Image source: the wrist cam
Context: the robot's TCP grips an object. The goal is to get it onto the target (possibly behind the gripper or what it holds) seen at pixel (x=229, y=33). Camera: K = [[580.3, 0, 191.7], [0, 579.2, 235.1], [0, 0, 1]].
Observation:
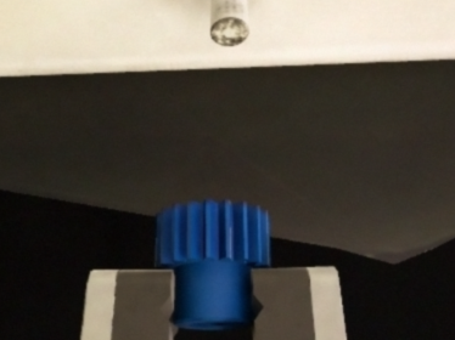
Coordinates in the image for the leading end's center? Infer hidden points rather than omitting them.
(212, 217)

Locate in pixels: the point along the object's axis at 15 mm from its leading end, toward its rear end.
(212, 294)

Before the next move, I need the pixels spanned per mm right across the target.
5.0

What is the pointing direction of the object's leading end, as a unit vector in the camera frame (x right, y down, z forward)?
[0.00, -0.96, 0.27]

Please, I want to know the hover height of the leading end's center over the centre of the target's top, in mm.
34.7

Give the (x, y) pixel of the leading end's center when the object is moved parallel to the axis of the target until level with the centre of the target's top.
(209, 74)

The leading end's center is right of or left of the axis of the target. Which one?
Left

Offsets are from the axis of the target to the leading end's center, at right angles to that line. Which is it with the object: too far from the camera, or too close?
Too far from the camera, 11.9 mm.

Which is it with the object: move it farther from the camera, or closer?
Move it closer to the camera, 11.9 mm.

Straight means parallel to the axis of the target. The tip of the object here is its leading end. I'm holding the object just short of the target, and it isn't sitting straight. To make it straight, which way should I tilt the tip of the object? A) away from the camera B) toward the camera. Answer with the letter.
A

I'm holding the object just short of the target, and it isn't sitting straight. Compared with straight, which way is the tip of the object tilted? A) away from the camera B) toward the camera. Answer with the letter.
B
